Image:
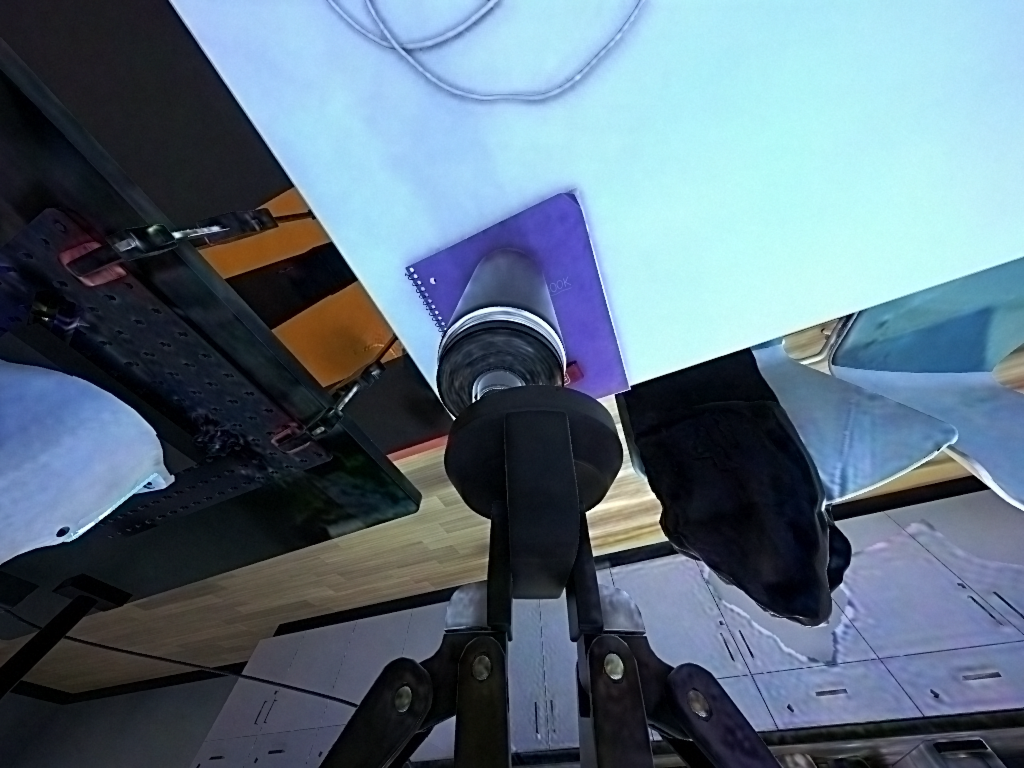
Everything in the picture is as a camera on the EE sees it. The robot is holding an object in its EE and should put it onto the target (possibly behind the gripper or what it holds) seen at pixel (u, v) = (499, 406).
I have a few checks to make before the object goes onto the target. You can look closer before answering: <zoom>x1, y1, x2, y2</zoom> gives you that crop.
<zoom>400, 310, 720, 630</zoom>
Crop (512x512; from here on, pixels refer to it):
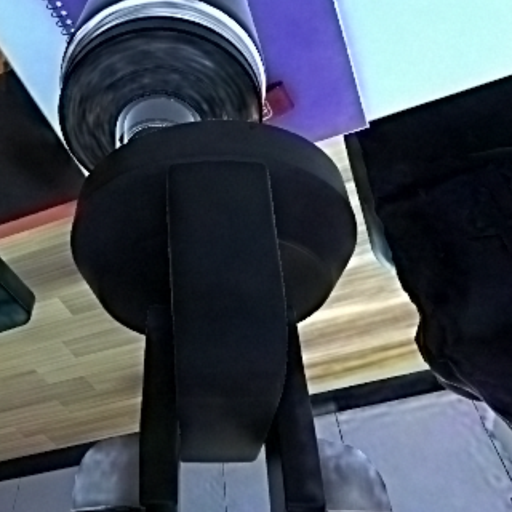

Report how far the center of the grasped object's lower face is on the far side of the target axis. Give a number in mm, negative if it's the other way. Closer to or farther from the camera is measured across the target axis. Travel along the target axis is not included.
+0.8

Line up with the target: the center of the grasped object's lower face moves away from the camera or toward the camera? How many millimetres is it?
toward, 0.8 mm

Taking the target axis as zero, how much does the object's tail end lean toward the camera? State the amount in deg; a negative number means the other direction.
-10

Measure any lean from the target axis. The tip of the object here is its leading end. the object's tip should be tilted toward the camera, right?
no

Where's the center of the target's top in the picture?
[158, 154]

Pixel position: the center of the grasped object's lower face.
[210, 215]

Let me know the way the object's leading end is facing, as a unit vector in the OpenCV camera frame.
[-0.01, -0.67, 0.74]

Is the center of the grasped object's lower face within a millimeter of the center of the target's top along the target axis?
no

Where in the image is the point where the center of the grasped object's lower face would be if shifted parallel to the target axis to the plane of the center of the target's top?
[207, 157]

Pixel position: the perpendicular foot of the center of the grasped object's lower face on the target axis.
[153, 213]
